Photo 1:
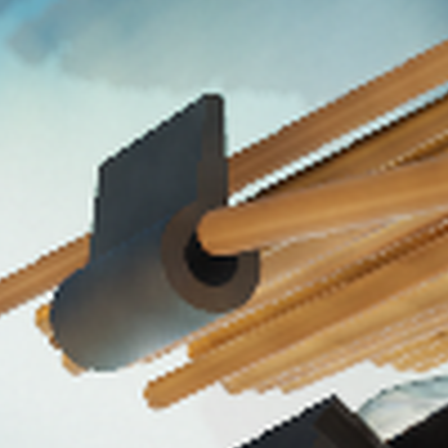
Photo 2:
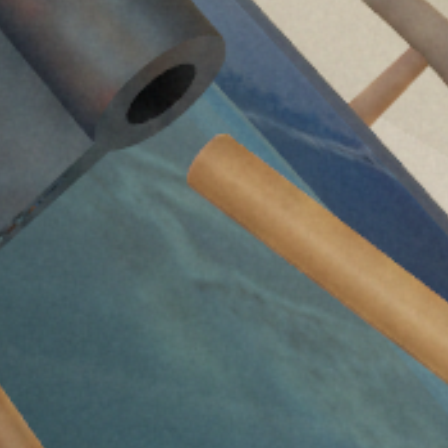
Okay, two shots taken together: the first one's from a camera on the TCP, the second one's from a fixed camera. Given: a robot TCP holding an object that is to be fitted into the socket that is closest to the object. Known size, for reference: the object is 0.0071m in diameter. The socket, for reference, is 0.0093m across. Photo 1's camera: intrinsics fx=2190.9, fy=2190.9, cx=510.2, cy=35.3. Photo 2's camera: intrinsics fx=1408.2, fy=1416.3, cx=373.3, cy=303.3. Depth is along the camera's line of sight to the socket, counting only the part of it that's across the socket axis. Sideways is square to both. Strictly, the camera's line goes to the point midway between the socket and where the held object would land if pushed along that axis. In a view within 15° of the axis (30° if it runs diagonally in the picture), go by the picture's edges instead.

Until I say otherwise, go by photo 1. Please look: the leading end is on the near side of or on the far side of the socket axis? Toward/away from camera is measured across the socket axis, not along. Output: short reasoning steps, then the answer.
Photo 1: leading end at (218, 232), socket at (211, 257)
Photo 2: leading end at (205, 157), socket at (161, 94)
Let g be the gap along the axis, d the offset away from photo 1's camera, and s the offset downward in photo 1
s ≈ -2.8 mm
In photo 1 it looks 2.7 mm out along the axis: 0.55 g + 0.84 d + 0.01 s = 2.7
In photo 2 it looks 8.2 mm out along the axis: 0.93 g - 0.26 d - 0.25 s = 8.2
Solving: g = 7.6 mm, d = -1.7 mm
Answer: Near side
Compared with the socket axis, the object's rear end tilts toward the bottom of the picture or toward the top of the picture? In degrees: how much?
Down, 7°
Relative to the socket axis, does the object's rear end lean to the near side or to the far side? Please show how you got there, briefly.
Leading end at (218, 232)
50 mm back along its center line: (369, 198)
If it were straight, that would be at (398, 130)
The difference has a component of 53.0 px to the near side
At about 5.86 px/mm, that's 53.0 / 5.86 = 9.0 mm
Its rear end leans asin(9.0 / 50) = 10° that way, so its leading end points to the far side
Answer: Near side
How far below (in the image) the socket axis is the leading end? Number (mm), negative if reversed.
-2.8
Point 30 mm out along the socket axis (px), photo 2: (336, 302)
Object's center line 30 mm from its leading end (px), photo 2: (421, 323)
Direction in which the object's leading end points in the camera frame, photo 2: [-0.79, -0.60, 0.11]
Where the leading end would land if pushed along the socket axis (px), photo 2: (162, 107)
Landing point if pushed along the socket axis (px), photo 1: (194, 246)
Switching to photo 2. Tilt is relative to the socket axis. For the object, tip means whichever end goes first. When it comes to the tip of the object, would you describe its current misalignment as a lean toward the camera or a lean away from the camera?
Toward
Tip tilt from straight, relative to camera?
3° toward the camera.
